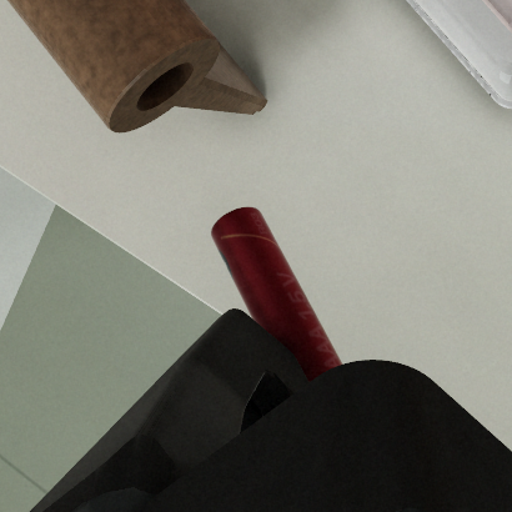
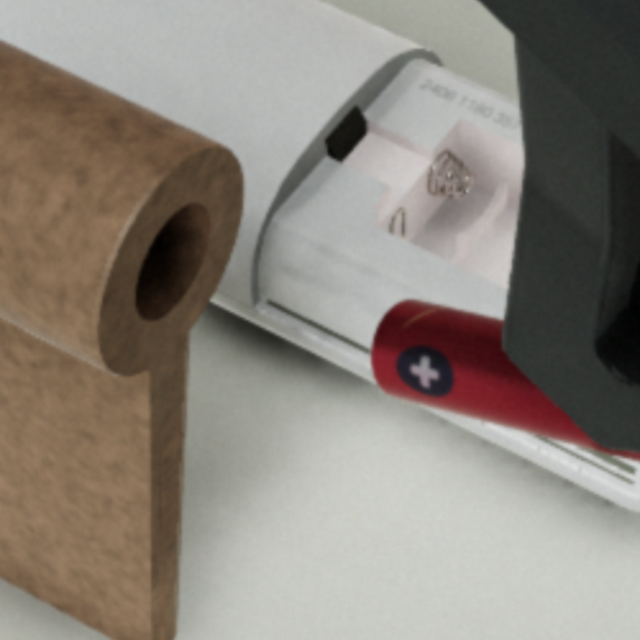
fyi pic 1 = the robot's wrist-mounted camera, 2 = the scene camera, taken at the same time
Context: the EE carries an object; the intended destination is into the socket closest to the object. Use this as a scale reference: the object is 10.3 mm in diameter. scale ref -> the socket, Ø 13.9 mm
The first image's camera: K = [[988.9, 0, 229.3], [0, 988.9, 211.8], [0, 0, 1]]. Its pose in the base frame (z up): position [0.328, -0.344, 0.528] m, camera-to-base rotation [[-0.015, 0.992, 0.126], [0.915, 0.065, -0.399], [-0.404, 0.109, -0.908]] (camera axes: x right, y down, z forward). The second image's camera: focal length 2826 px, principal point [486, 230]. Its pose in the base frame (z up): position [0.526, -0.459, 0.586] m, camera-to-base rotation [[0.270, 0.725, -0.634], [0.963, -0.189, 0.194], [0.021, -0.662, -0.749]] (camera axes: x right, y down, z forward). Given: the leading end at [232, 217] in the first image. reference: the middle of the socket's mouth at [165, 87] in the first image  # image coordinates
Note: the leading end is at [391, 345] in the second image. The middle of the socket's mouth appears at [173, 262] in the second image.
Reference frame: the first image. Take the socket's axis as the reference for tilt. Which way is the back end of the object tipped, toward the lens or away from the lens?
Toward the lens

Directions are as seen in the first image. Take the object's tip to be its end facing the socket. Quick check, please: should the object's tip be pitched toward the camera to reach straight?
Yes

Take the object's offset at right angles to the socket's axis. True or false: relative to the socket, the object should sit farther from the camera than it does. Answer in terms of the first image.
True

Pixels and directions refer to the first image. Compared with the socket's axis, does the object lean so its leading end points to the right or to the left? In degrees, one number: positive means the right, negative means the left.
+10

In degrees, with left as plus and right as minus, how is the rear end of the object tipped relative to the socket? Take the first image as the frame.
+10°

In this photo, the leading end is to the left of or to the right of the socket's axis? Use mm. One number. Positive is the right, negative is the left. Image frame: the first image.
-5.5

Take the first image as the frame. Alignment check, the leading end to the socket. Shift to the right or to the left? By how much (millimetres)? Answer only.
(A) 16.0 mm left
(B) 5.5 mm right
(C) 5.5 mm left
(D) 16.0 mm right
B
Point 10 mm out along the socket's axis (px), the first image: [196, 126]
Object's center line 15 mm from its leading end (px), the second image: [509, 374]
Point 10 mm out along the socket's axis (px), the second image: [251, 300]
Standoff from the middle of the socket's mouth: 29.4 mm
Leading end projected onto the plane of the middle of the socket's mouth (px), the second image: [153, 229]
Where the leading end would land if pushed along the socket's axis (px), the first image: [135, 97]
